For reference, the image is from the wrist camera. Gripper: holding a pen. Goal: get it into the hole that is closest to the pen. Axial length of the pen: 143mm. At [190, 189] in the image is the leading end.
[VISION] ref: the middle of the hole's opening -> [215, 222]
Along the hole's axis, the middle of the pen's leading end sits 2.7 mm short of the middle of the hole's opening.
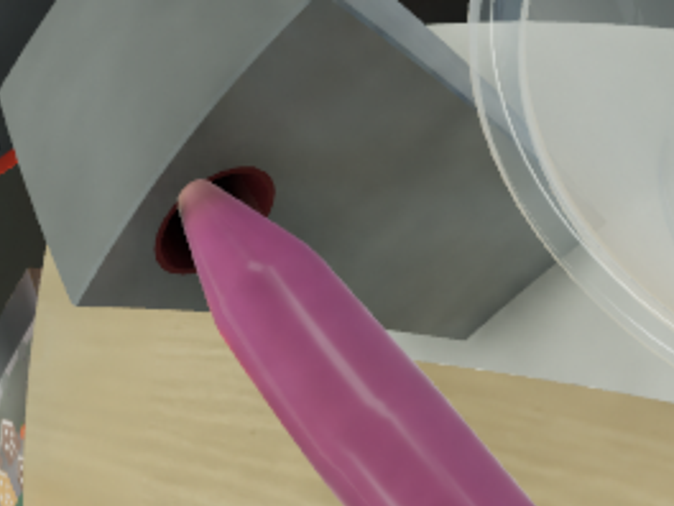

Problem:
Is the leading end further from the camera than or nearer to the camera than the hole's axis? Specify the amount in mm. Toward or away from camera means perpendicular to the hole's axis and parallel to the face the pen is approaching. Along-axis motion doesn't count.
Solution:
9 mm nearer
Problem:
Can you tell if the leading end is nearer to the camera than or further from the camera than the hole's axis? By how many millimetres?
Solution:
9 mm nearer
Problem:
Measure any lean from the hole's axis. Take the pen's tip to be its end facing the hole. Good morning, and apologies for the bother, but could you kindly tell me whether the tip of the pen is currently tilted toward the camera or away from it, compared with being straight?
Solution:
Toward
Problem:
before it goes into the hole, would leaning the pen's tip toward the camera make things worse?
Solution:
yes
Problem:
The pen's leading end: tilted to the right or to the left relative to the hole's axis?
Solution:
left
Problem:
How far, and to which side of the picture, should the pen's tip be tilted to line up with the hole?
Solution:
5° to the right
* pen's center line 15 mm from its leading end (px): [277, 307]
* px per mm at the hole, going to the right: 10.6
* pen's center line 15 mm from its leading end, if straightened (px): [260, 311]
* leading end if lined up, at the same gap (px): [225, 240]
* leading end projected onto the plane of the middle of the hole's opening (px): [179, 171]
